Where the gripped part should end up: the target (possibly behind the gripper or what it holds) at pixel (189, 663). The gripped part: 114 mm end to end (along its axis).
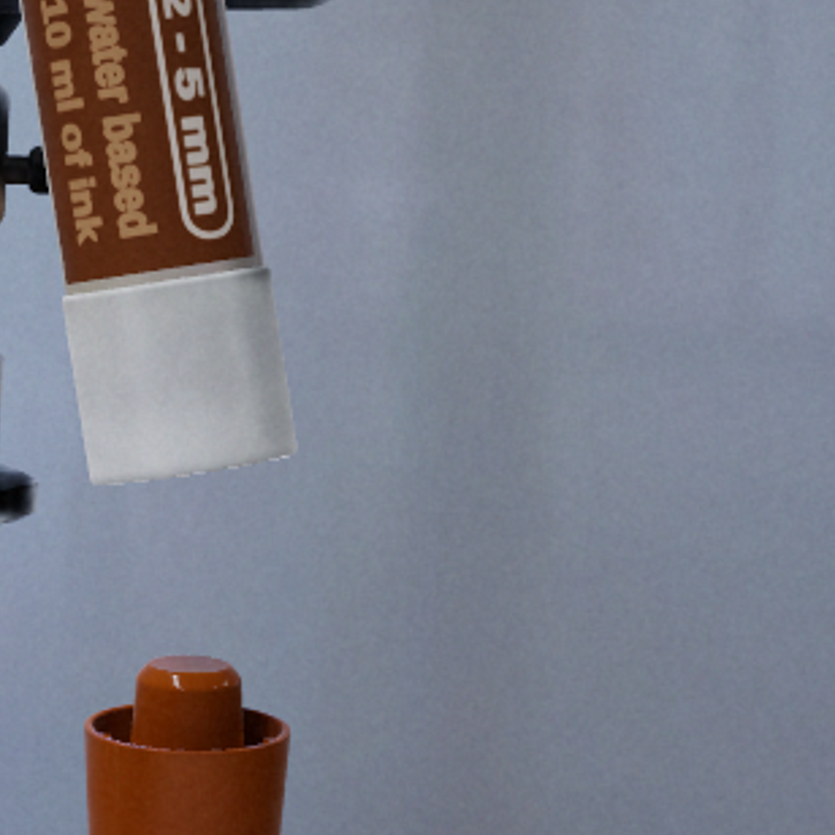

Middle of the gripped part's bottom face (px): (194, 468)
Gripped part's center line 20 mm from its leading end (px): (158, 236)
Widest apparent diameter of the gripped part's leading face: 209 px
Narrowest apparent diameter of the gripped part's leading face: 12 px
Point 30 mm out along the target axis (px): (199, 318)
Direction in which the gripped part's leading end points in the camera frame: [0.15, 0.98, 0.11]

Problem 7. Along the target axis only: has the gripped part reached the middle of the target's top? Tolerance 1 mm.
No
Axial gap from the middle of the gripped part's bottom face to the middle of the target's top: 17.1 mm
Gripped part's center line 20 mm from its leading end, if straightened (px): (201, 235)
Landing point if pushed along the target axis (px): (188, 662)

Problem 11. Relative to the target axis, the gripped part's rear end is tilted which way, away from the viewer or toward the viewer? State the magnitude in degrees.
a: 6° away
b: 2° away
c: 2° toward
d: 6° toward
a

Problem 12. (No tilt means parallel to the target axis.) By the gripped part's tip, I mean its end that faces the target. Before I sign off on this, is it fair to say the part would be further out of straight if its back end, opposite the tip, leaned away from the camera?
Yes

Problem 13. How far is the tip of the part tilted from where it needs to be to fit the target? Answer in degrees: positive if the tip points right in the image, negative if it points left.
+10°

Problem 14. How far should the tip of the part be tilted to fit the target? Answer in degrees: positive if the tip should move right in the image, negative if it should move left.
-10°
